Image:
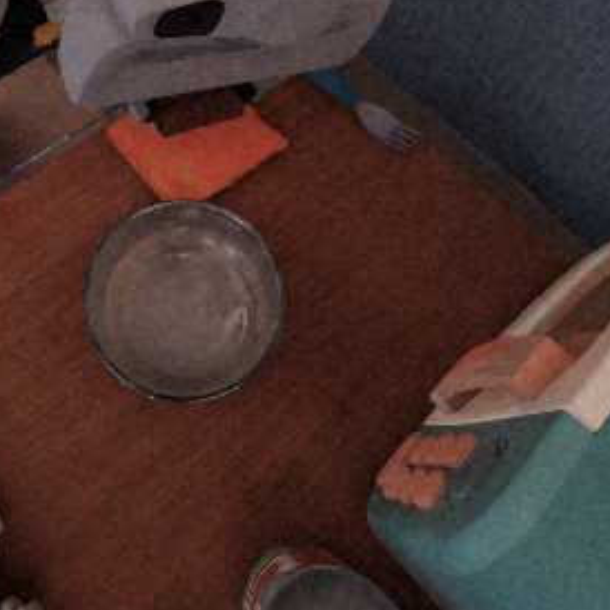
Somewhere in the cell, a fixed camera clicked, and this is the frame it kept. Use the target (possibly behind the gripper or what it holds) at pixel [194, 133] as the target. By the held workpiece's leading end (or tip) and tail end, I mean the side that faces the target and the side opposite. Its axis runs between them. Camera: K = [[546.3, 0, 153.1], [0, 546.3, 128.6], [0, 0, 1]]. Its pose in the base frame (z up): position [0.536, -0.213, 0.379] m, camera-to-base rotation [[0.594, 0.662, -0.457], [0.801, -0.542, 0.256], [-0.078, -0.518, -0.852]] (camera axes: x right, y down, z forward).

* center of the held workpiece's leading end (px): [193, 109]
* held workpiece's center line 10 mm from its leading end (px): [197, 100]
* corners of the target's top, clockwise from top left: [102, 124], [203, 59], [291, 142], [184, 222]
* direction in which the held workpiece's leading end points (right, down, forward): [-0.17, 0.61, 0.77]

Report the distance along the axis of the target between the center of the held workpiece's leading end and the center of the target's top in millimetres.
Hard to tell at this size: roughly 2 to 46 mm. A closer look would settle it.

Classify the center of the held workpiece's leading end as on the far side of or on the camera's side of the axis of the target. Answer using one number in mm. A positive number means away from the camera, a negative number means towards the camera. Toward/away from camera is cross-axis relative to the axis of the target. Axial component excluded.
-2.3

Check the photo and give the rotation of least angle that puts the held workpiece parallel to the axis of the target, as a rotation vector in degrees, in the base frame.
[16, -3, 0]

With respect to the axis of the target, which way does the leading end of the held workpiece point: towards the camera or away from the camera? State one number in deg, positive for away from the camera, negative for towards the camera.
-8

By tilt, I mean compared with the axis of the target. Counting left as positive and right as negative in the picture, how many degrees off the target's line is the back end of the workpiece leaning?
-14°

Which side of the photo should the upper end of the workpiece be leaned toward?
The left.

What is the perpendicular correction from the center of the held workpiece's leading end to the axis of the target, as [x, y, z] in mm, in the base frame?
[-1.8, 1.5, 0.0]

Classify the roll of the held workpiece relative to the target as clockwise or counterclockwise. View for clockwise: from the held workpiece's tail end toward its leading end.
clockwise

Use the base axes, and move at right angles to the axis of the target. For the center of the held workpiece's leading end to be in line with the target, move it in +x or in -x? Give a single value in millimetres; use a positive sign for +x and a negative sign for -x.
-1.8

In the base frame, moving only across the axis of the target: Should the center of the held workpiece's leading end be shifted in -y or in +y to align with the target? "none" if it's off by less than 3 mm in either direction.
none
